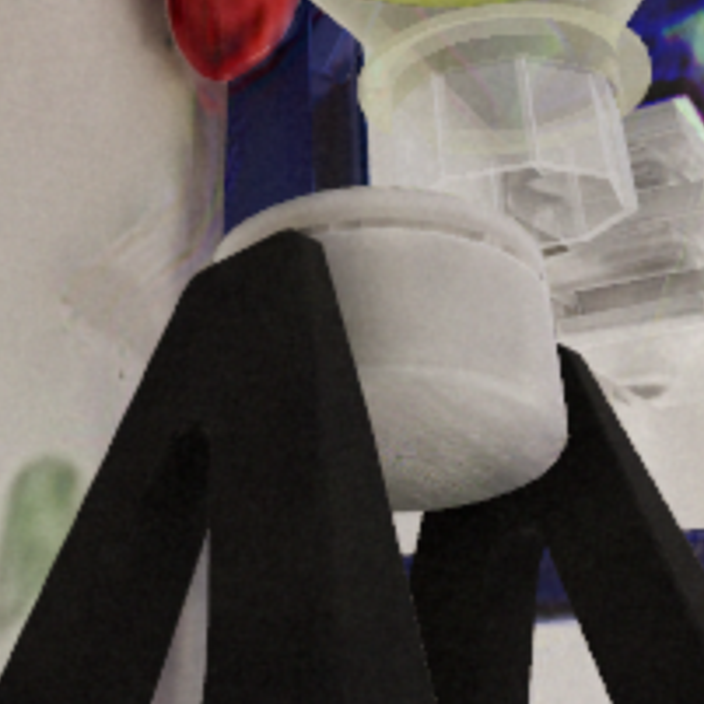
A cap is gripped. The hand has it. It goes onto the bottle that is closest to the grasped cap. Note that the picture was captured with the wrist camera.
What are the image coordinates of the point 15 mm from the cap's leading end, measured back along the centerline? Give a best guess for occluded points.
[383, 443]
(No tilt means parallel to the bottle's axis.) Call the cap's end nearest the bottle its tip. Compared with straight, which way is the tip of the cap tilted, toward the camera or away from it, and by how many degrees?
Away from the camera, 9.3°
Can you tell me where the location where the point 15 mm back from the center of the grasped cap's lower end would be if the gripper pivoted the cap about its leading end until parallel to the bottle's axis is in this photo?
[385, 452]
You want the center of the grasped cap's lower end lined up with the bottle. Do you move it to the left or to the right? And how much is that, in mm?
Right, 14.5 mm
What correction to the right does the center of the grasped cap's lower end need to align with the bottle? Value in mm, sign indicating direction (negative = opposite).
14.5
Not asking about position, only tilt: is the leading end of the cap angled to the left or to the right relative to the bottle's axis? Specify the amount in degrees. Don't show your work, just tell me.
Left, 0.1°
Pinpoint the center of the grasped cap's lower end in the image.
[376, 277]
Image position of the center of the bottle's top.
[519, 211]
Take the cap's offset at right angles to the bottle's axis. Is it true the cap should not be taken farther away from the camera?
No
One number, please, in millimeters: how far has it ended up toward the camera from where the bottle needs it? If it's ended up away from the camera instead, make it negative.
+9.6 mm
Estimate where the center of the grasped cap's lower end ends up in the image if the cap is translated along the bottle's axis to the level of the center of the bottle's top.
[371, 184]
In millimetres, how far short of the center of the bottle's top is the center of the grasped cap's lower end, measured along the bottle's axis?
9.2 mm
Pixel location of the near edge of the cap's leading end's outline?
[358, 186]
